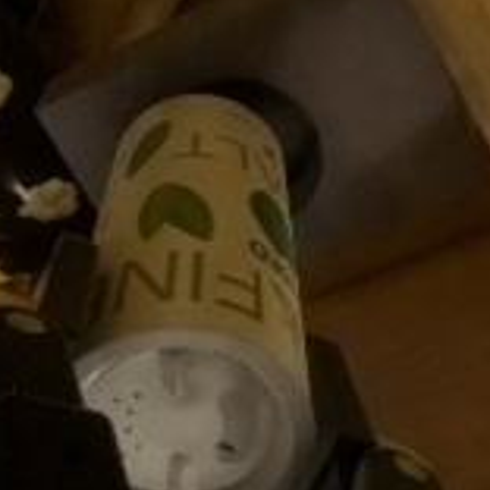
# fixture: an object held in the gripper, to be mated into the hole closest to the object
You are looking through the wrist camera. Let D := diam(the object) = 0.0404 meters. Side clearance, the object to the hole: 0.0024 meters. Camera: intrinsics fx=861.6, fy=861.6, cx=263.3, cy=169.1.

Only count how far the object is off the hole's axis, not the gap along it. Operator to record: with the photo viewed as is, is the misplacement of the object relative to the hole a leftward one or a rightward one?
Leftward
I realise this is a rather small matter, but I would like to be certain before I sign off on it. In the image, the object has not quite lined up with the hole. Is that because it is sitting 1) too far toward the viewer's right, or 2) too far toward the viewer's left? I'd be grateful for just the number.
2
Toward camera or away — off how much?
2.5 mm toward the camera.
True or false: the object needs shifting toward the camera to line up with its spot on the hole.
False
